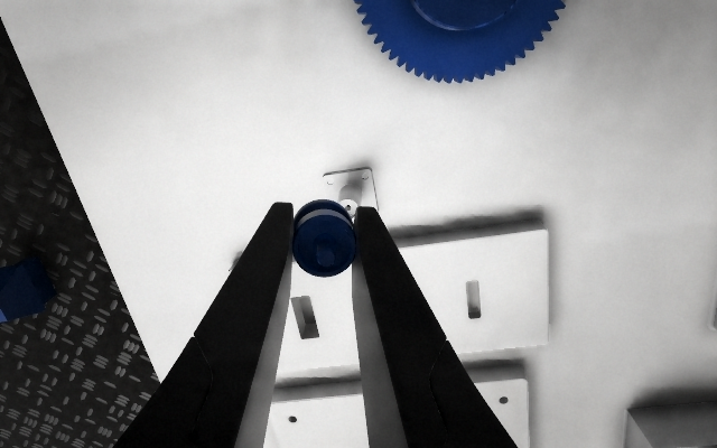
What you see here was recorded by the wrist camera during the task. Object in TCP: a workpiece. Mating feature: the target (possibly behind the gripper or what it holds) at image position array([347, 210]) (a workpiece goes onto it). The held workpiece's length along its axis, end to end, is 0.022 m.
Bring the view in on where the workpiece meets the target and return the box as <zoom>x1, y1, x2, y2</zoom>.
<zoom>220, 100, 430, 310</zoom>
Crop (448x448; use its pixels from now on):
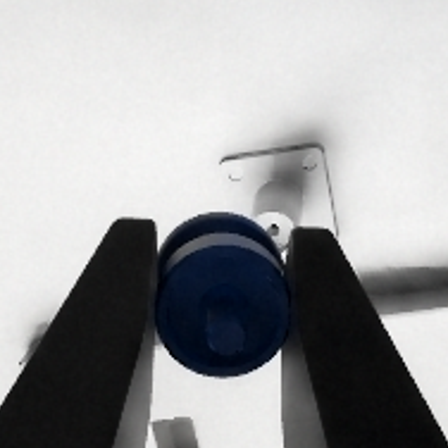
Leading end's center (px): (219, 275)
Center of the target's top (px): (272, 235)
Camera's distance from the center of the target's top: 14.0 cm
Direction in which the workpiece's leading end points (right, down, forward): [-0.11, -0.24, 0.96]
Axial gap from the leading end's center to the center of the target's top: 0.036 m
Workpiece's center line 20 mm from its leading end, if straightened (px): (192, 360)

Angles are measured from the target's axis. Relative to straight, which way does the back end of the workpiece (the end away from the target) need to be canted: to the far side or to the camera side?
Far side

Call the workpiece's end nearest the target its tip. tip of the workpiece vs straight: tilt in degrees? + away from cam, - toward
+11°

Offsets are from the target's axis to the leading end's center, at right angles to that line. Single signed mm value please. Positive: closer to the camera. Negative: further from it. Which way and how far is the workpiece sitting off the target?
8

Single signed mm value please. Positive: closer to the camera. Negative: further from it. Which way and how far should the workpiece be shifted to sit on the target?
-8

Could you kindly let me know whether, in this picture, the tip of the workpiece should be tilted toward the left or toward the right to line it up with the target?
The tip should be tilted toward the right.

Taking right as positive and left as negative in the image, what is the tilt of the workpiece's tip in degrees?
-7°
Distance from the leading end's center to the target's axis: 0.010 m
